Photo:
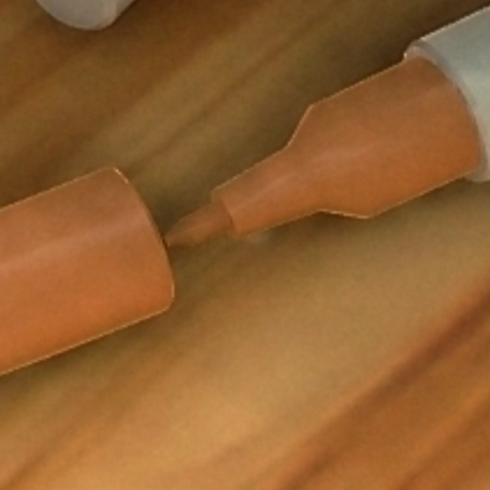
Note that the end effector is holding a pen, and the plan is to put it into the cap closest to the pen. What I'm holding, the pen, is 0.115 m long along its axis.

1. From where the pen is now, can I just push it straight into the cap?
Not yet. Swing the pen's tail end 3 degrees down in the image and 5 degrees away from the camera, pivoting on its leading end. Then guide it straight in.
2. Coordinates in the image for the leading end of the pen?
(166, 241)
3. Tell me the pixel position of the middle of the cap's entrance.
(139, 237)
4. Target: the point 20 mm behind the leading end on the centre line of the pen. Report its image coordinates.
(397, 135)
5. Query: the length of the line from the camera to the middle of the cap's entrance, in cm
15.4 cm
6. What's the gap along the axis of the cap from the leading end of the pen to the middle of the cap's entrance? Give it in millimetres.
2 mm
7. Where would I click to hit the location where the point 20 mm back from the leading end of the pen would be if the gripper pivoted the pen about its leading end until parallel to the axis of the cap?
(395, 151)
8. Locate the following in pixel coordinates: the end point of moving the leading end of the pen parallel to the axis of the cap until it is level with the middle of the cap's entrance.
(138, 252)
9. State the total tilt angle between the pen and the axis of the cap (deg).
6 degrees
